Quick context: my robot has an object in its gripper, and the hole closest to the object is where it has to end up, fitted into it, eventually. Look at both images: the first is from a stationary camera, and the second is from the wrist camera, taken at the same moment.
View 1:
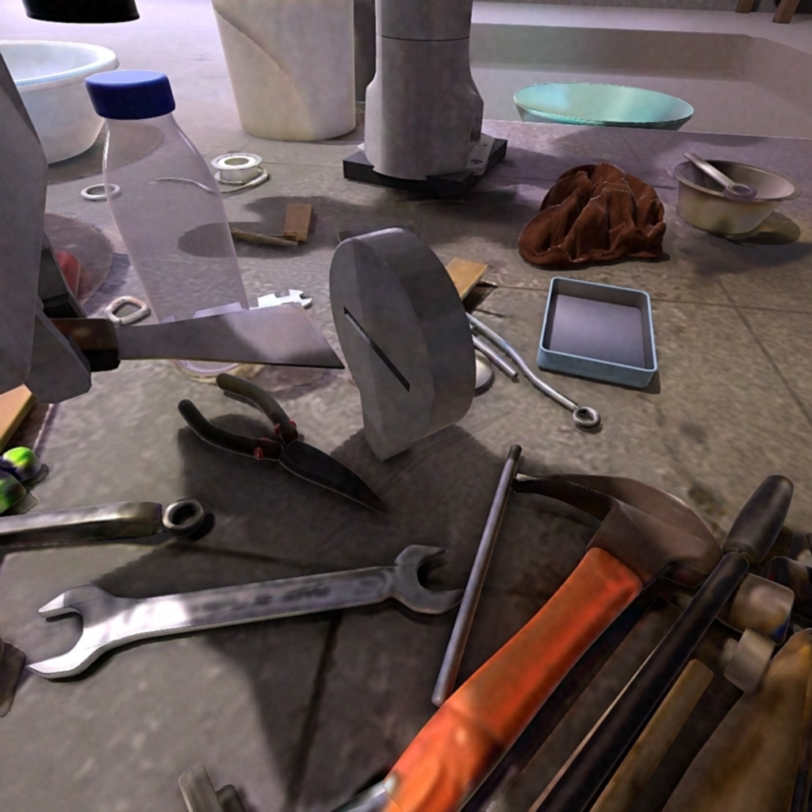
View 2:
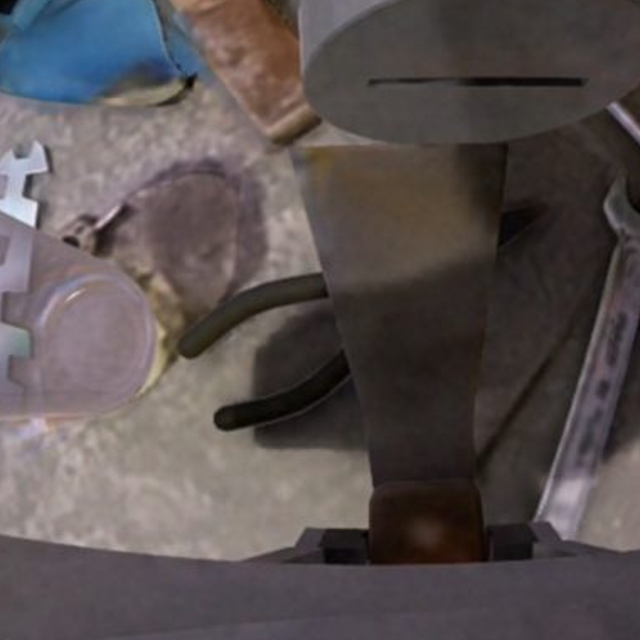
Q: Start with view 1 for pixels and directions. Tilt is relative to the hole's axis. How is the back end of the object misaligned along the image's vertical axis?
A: Tilted up
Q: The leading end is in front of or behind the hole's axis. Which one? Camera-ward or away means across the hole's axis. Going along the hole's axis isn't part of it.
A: behind
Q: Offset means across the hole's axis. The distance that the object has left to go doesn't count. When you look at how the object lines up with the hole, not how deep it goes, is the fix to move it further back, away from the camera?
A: No
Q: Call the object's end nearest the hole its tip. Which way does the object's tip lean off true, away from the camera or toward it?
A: Away
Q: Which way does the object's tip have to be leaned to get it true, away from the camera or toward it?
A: Toward
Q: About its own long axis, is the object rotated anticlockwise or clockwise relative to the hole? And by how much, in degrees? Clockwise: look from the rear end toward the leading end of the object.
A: anticlockwise, 3°
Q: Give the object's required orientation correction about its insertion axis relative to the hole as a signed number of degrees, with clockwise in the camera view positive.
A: 3°
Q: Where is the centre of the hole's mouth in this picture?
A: x=374, y=346
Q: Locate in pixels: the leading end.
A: x=321, y=333
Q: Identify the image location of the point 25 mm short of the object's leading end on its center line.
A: x=274, y=335
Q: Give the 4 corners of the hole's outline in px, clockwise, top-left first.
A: x=343, y=305, x=410, y=384, x=409, y=392, x=344, y=314
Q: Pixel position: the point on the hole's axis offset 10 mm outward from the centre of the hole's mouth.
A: x=356, y=352
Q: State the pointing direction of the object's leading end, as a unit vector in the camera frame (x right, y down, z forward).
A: [0.83, -0.13, 0.55]
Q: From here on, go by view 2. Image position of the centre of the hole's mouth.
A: x=482, y=81
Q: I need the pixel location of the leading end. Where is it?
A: x=399, y=144
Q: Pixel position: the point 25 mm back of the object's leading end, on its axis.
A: x=406, y=220
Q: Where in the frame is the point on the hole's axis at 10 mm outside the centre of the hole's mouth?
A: x=487, y=112
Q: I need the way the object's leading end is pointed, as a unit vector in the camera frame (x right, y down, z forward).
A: [-0.04, -0.91, 0.42]
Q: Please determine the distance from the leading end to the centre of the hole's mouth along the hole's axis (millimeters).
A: 17.5 mm
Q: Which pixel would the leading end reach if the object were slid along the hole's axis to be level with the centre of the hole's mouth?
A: x=393, y=89
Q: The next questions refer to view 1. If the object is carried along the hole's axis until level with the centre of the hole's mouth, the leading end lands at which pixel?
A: x=350, y=323
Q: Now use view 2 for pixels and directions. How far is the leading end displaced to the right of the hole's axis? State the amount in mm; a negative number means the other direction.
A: -26.1
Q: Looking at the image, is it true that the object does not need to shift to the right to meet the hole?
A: No
